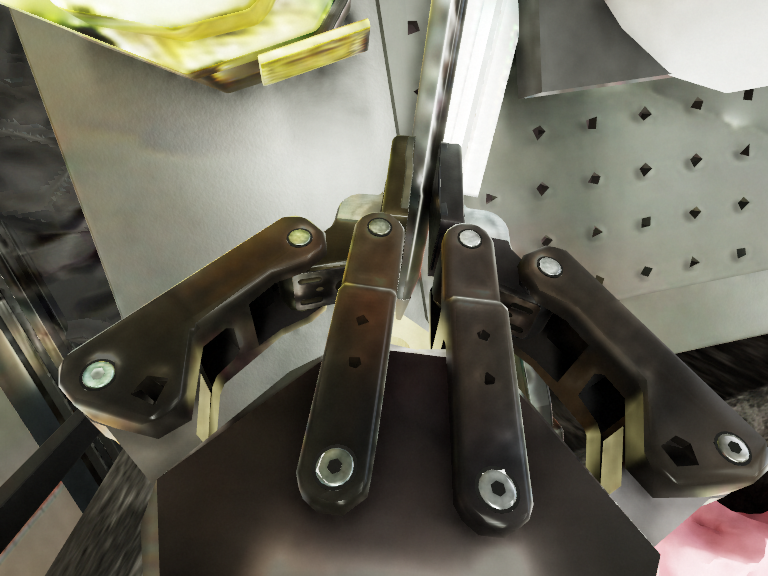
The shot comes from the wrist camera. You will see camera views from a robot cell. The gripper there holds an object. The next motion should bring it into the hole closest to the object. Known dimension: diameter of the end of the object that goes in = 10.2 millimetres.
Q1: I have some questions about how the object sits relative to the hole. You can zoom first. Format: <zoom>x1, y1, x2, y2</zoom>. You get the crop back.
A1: <zoom>310, 220, 510, 420</zoom>
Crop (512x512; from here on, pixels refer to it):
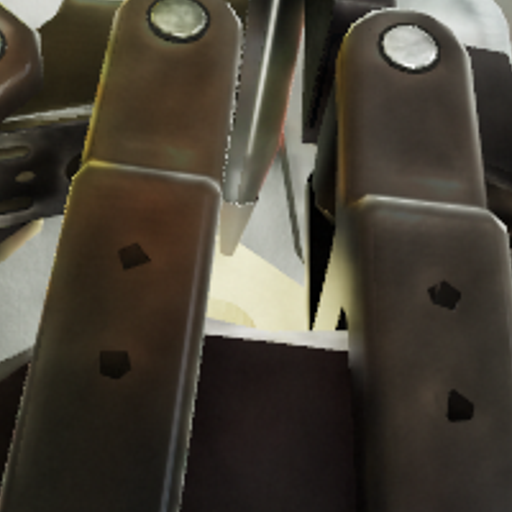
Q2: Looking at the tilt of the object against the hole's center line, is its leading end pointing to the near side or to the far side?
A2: near side
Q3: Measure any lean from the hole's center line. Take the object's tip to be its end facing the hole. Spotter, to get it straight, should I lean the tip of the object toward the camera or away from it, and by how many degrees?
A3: Away from the camera, 11°
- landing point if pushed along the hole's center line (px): (217, 320)
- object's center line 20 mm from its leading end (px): (246, 130)
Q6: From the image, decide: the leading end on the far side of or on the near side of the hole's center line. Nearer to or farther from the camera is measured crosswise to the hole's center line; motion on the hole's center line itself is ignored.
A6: far side
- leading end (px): (227, 252)
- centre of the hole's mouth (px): (211, 330)
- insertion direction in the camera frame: [-0.09, 0.78, 0.62]
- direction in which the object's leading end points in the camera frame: [-0.12, 0.88, 0.46]
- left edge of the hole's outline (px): (166, 323)
